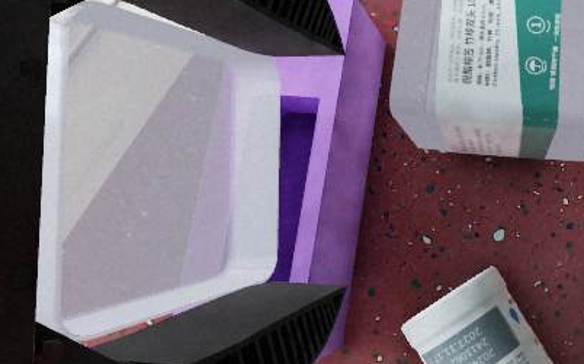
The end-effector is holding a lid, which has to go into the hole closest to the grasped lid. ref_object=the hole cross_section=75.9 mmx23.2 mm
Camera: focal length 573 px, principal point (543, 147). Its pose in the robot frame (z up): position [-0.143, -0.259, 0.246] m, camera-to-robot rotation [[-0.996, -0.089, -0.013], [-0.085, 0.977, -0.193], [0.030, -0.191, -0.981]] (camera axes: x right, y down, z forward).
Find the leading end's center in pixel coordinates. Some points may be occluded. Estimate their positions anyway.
(254, 168)
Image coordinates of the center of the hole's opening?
(267, 202)
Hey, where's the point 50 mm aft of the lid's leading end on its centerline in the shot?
(121, 168)
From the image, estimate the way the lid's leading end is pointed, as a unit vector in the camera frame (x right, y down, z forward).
[0.13, 0.04, 0.99]
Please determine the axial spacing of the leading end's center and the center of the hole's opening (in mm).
11.9 mm
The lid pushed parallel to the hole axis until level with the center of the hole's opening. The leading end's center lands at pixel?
(270, 174)
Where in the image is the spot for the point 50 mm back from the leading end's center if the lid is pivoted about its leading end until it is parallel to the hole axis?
(156, 135)
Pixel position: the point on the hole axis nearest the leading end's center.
(251, 198)
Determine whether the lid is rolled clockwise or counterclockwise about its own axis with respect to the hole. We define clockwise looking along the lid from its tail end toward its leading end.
counterclockwise
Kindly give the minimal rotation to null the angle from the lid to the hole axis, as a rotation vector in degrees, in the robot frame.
[10, -8, 0]
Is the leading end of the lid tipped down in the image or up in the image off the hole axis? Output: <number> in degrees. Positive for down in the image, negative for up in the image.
-11
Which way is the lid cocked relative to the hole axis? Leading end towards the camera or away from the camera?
towards
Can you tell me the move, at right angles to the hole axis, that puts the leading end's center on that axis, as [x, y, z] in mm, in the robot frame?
[-0.7, 9.7, 0.0]
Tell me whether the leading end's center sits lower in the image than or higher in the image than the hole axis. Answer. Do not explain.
higher
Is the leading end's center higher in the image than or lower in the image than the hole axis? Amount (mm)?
higher, 9.4 mm
